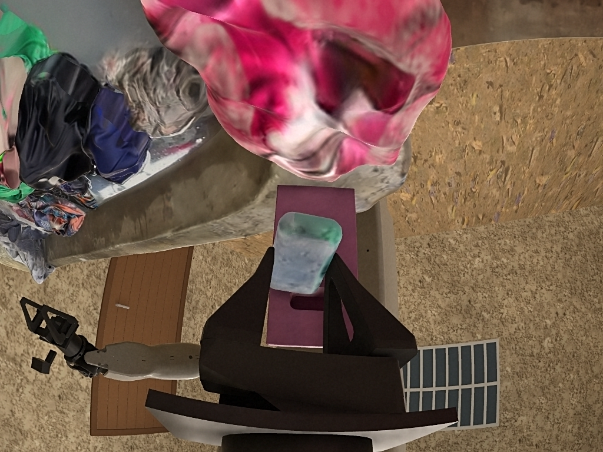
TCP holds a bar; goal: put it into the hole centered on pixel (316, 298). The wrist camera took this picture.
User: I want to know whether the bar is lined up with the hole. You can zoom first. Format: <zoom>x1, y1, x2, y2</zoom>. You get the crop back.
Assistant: <zoom>180, 160, 380, 360</zoom>
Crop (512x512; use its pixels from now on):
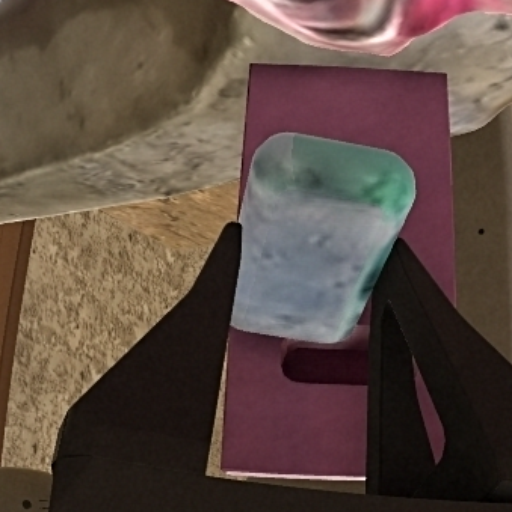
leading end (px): (284, 323)
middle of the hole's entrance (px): (350, 354)
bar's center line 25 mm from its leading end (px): (304, 265)
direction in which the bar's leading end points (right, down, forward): [-0.21, 0.69, 0.69]
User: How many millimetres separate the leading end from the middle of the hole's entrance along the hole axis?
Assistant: Unclear from nearly end-on: roughly 11 to 33 mm. A look from the side would settle it.
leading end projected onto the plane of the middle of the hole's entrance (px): (283, 334)
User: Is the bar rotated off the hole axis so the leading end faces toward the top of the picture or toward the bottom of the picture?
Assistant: down
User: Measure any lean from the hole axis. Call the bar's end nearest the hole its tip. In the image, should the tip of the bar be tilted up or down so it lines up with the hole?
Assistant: up
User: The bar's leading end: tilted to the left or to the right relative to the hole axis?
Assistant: left
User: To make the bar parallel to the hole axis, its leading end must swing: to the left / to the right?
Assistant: right
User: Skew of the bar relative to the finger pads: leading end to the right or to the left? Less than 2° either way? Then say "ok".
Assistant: ok
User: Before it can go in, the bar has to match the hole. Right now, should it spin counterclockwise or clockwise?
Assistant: counterclockwise
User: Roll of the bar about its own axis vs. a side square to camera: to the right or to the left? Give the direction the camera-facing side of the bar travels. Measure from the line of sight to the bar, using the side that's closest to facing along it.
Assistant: right
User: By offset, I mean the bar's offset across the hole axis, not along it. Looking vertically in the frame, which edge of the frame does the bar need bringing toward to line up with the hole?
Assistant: The bottom edge
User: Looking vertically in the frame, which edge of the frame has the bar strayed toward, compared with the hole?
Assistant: The top edge
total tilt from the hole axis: 23°
